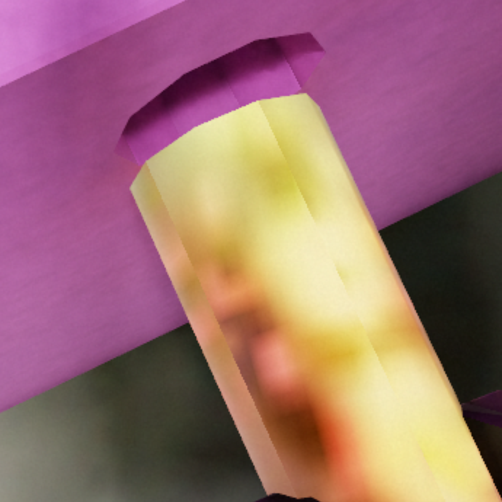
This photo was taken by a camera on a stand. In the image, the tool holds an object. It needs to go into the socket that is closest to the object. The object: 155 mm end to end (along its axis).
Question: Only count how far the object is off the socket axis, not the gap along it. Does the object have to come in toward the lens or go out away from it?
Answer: in
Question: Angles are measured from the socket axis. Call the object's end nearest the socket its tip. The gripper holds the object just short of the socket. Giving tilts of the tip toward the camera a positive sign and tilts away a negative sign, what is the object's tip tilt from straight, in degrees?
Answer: +2°
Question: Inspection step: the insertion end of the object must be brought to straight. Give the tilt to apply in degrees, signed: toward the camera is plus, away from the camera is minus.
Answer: -2°
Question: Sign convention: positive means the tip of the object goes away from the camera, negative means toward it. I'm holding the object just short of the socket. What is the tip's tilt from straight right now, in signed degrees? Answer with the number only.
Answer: -2
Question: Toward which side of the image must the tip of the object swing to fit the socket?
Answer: Left
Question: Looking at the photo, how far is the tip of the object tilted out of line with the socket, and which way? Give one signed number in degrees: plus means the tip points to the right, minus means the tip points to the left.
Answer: 3°
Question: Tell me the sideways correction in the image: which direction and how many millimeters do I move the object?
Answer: Right, 1.4 mm
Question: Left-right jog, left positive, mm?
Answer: -1.4 mm
